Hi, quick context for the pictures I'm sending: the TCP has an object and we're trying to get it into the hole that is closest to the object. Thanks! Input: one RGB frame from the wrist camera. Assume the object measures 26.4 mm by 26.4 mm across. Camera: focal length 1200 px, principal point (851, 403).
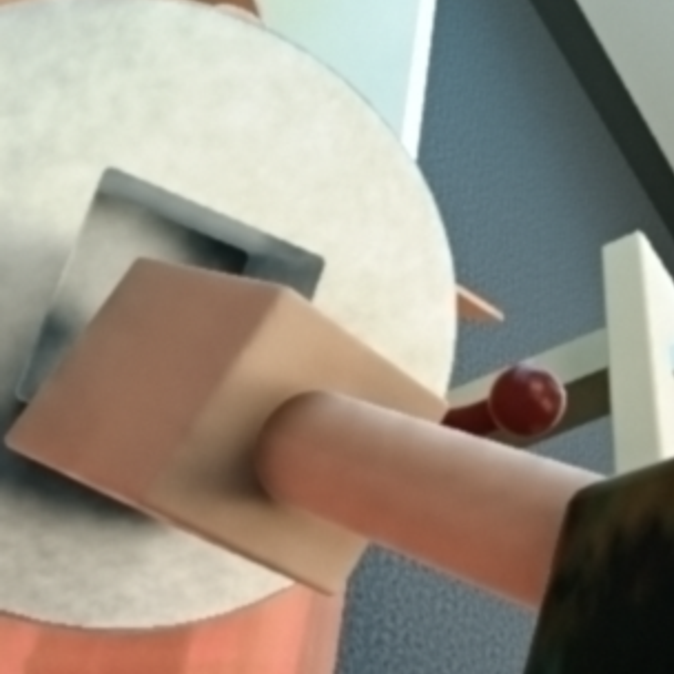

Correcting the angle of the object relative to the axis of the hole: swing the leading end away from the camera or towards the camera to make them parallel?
Away
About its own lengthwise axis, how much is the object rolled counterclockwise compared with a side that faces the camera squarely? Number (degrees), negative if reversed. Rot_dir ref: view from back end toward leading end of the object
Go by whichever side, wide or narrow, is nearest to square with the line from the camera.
-11
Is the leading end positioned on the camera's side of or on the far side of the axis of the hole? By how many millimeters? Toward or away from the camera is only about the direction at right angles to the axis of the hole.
Camera's side, 1.4 mm
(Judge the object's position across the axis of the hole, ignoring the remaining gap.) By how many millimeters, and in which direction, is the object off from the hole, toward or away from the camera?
1.4 mm toward the camera
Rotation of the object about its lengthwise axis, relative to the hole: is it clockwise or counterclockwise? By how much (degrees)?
Clockwise, 13 deg
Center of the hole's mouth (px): (184, 322)
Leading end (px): (165, 399)
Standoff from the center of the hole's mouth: 3.5 mm
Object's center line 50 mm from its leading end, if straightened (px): (384, 455)
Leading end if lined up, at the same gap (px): (196, 324)
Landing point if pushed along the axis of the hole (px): (153, 396)
